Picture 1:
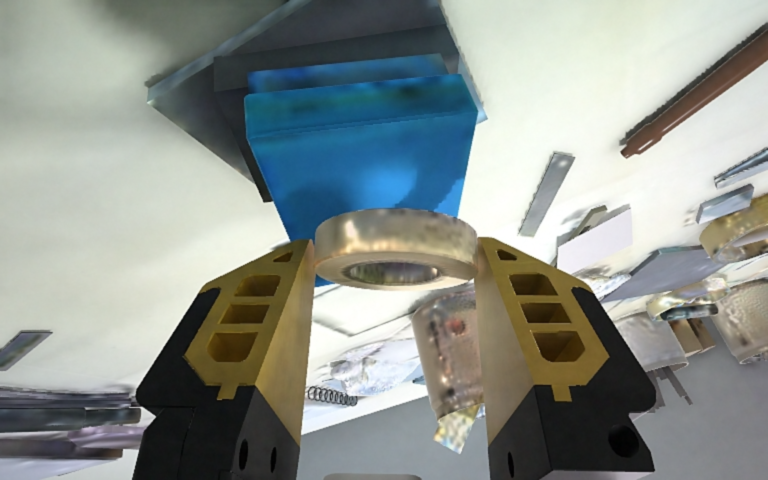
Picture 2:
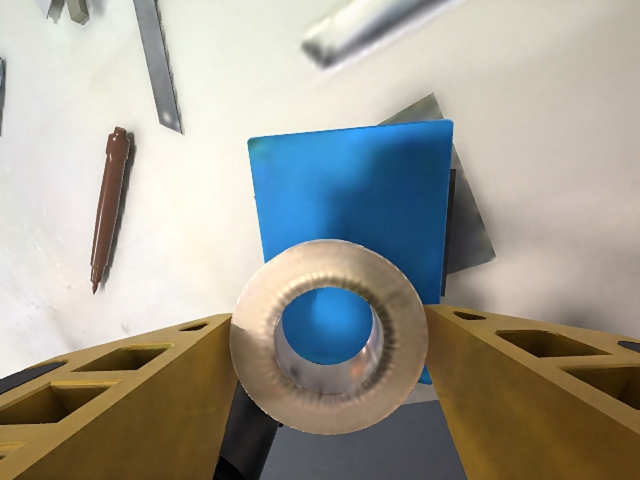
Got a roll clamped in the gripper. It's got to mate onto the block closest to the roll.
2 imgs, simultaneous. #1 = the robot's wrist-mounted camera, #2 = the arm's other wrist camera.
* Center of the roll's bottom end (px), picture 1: (395, 237)
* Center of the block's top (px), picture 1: (374, 217)
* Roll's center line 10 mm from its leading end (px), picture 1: (395, 265)
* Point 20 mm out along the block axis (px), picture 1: (385, 263)
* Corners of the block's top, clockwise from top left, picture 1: (247, 140), (482, 101), (449, 263), (306, 291)
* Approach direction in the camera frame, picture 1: [-0.20, -0.83, 0.51]
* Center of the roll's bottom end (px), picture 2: (327, 321)
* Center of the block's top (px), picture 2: (346, 272)
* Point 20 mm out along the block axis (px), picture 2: (339, 301)
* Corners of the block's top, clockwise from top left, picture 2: (244, 138), (463, 114), (433, 386), (277, 364)
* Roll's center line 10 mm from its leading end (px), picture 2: (328, 336)
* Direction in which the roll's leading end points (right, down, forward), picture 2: [0.00, -0.06, 1.00]
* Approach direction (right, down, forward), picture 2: [0.22, -0.29, 0.93]
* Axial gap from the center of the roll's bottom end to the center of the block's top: 16.4 mm
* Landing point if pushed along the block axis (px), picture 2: (335, 295)
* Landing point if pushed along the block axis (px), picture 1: (386, 199)

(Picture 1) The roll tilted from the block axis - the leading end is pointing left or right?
Right

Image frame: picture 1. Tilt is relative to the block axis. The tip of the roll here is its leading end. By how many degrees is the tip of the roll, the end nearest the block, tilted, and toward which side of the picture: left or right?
14° to the right

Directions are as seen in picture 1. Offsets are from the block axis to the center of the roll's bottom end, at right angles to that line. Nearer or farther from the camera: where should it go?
farther

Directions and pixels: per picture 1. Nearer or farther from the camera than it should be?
nearer

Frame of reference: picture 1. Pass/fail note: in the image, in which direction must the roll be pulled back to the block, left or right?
Left

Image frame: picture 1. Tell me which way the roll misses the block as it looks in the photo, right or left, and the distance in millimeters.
Right, 5.7 millimeters

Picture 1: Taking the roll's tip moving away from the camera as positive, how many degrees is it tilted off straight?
-12°

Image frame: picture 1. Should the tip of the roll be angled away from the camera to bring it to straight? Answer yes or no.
yes
